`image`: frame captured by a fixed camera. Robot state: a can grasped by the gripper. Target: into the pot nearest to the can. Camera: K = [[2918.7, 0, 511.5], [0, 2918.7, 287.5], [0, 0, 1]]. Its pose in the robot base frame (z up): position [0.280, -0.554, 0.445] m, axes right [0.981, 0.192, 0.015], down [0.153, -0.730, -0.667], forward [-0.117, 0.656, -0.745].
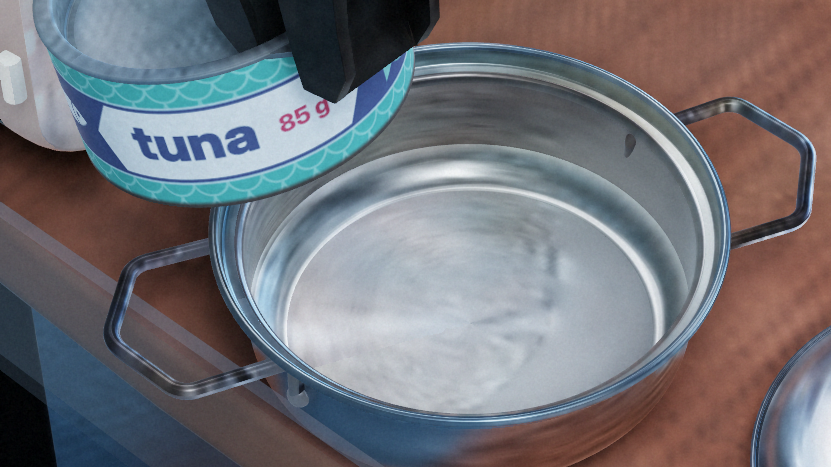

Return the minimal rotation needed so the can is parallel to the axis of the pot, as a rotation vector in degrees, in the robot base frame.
[3, 13, 0]

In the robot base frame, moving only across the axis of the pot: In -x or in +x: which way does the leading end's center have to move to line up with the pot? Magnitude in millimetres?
+x, 43 mm

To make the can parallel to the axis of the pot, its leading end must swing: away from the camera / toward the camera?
Away

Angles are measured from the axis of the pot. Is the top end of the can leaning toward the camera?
No

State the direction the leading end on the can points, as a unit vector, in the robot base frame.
[0.23, -0.04, -0.97]

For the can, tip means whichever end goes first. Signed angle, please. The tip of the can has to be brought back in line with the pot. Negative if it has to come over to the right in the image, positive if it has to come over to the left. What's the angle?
12.4°

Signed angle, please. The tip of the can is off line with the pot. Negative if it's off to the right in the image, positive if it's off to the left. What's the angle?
-12.4°

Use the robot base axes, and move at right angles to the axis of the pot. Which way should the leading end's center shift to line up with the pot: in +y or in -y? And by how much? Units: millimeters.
0 mm

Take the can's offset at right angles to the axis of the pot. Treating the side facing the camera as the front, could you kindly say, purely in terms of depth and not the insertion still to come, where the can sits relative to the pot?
Behind it

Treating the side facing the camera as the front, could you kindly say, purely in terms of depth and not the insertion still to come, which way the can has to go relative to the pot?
Toward the front
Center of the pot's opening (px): x=470, y=220
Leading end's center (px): x=250, y=95
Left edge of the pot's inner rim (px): x=216, y=228
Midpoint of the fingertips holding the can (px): x=331, y=47
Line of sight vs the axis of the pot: 43.1°
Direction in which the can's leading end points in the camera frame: [0.21, 0.72, 0.67]
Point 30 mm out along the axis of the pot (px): x=470, y=110
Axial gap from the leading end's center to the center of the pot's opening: 25 mm
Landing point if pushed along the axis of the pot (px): x=256, y=186
